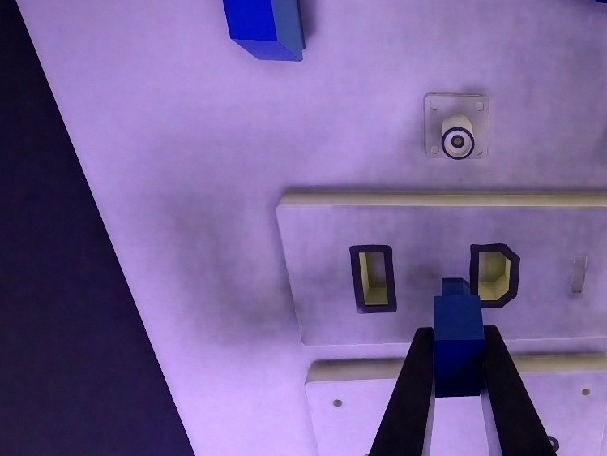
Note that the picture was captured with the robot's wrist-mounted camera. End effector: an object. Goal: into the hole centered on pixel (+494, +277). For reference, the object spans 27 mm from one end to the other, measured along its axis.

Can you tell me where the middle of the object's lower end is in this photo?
(455, 300)
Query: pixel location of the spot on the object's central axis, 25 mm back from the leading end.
(457, 364)
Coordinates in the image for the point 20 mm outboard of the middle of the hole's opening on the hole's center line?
(500, 314)
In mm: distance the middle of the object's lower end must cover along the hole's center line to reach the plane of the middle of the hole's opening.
11.7 mm
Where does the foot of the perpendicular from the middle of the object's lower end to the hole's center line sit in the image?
(497, 298)
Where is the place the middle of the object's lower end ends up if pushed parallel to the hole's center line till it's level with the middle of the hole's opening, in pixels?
(454, 279)
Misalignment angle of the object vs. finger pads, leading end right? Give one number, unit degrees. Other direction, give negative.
0
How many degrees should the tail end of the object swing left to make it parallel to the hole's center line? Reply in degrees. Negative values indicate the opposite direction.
0
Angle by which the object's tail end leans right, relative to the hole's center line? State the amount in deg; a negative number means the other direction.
0
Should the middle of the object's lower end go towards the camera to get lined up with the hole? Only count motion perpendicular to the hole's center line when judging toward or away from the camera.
no
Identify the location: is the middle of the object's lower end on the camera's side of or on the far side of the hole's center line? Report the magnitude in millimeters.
camera's side, 0.9 mm
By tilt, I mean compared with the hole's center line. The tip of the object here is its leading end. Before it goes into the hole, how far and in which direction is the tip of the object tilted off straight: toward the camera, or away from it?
6° toward the camera
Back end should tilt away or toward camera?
toward
